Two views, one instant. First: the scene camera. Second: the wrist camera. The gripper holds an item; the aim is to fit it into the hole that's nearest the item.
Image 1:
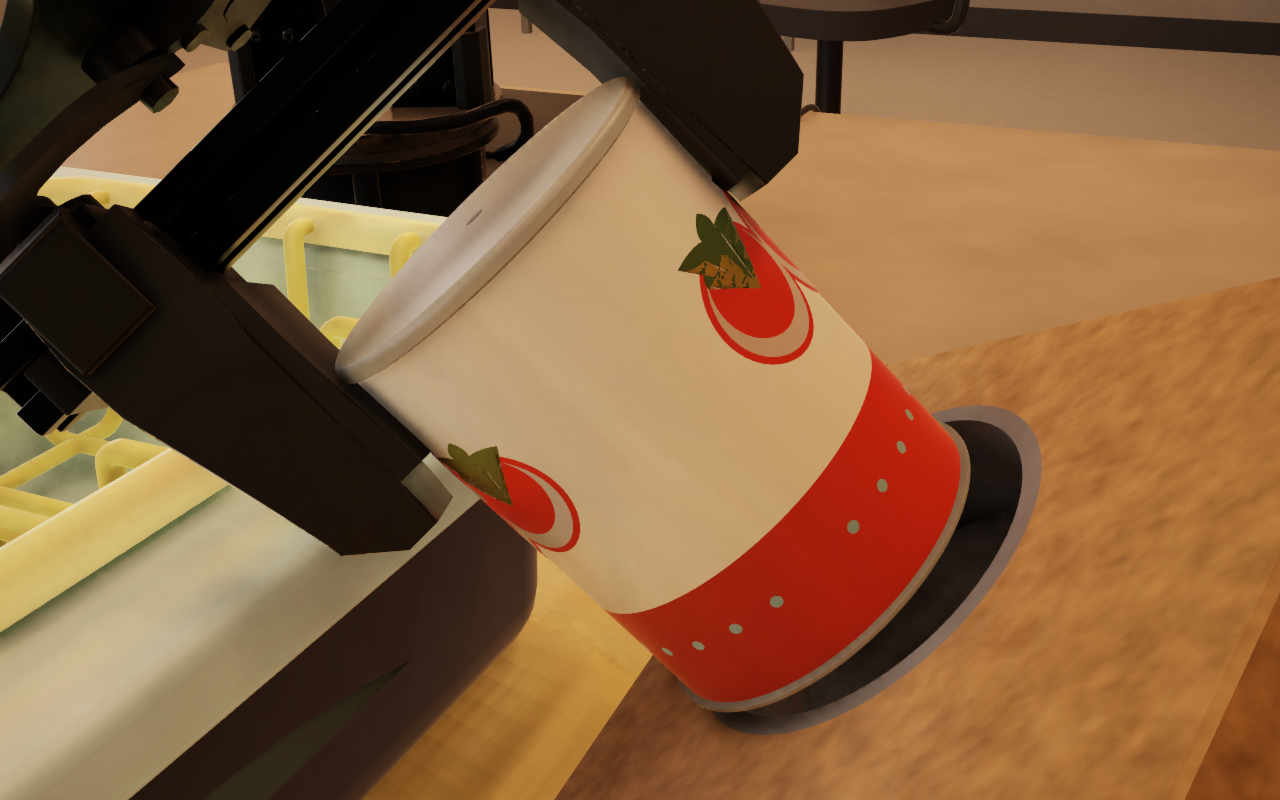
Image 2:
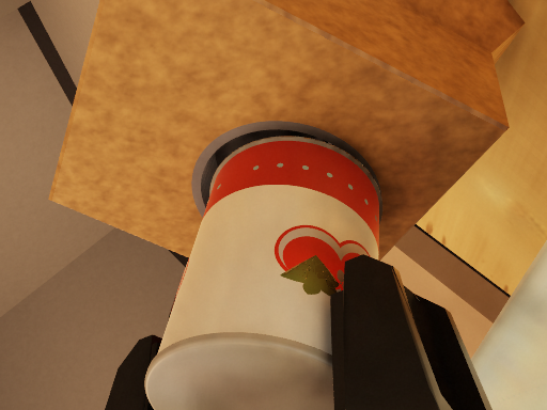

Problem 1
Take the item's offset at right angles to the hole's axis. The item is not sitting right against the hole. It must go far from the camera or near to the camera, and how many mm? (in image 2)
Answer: Far from the camera, by 2.4 mm.

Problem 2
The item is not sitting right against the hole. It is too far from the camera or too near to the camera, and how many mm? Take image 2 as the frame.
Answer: Too near to the camera, by 2.4 mm.

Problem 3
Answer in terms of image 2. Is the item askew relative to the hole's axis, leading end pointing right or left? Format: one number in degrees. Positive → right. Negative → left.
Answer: -1
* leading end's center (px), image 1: (817, 559)
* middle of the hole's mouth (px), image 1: (860, 560)
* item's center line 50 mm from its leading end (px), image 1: (534, 276)
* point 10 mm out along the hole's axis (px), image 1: (809, 507)
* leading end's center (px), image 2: (294, 205)
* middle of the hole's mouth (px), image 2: (284, 200)
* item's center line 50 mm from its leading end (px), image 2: (266, 370)
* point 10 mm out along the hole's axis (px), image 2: (279, 225)
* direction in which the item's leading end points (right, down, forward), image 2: [0.14, -0.67, 0.72]
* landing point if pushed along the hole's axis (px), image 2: (296, 196)
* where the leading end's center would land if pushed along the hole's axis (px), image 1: (838, 580)
